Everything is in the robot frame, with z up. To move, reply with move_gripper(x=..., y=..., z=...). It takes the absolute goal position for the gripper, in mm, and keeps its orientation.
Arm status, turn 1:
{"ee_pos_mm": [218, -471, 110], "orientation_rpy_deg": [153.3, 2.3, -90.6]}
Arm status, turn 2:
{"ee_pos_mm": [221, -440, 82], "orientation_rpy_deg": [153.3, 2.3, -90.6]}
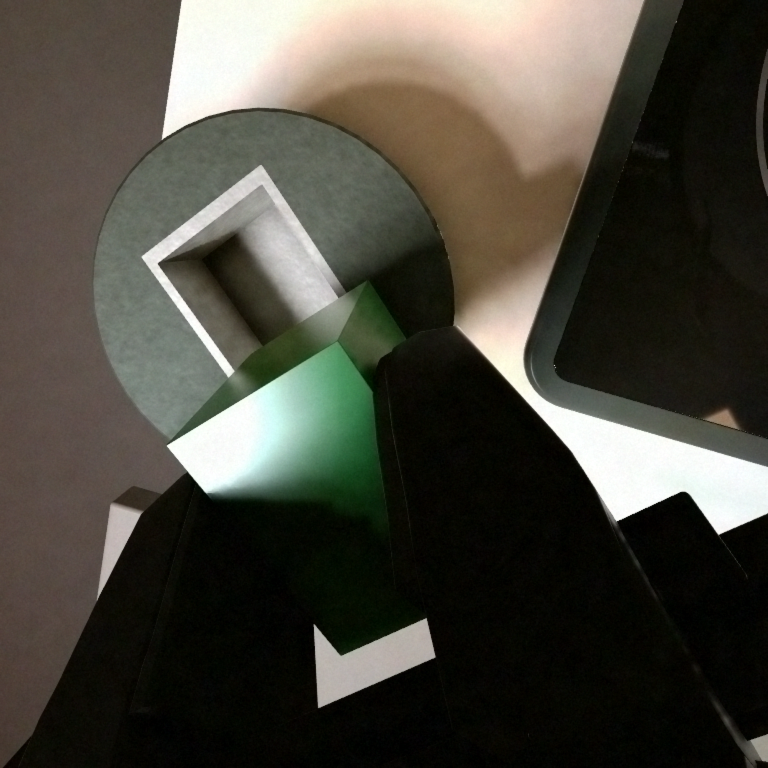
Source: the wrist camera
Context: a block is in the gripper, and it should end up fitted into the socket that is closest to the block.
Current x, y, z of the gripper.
[221, -440, 82]
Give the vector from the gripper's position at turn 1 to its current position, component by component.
[3, 31, -28]
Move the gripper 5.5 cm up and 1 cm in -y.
move_gripper(x=221, y=-450, z=137)
